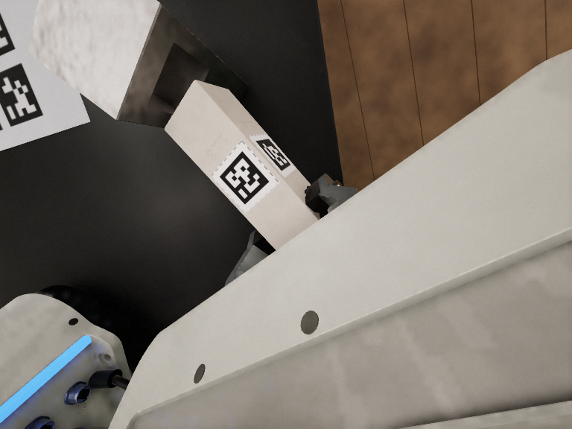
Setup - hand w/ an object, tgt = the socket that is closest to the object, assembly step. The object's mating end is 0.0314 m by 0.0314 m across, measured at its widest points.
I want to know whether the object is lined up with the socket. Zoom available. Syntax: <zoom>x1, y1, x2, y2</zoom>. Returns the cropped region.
<zoom>90, 0, 380, 290</zoom>
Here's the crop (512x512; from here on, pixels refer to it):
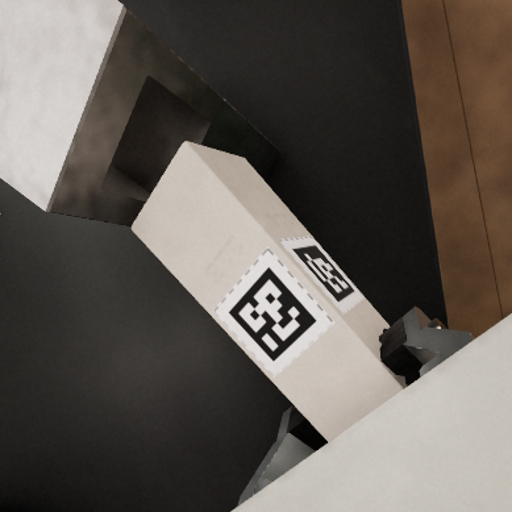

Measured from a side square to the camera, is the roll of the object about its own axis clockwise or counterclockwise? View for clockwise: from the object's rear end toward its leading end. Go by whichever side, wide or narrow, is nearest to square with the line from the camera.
counterclockwise

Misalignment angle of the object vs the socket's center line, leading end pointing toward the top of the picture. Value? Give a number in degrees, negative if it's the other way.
12

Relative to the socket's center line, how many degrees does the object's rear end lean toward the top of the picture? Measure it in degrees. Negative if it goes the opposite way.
-12

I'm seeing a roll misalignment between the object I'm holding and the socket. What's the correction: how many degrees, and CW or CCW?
9° CW

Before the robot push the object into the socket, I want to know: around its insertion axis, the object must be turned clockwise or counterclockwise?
Clockwise

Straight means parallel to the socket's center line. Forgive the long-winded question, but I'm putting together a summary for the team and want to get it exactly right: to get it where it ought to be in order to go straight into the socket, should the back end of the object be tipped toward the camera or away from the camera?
Toward

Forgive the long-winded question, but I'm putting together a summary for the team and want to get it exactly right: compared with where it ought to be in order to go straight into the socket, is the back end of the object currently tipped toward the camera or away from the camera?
Away

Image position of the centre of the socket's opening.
(160, 152)

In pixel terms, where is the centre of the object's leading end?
(189, 190)

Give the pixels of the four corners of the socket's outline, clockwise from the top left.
(147, 74), (211, 122), (169, 208), (99, 188)

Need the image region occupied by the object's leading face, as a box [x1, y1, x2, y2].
[128, 138, 244, 228]

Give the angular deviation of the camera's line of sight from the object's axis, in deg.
64

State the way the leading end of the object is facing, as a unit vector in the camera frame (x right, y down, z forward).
[-0.66, -0.74, -0.11]

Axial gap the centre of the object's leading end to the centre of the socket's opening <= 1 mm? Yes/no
no

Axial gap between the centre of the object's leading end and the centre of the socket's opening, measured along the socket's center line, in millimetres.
14.0 mm

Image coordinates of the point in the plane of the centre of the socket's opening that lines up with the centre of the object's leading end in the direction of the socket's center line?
(153, 162)

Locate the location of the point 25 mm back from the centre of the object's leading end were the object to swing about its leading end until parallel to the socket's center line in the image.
(254, 238)
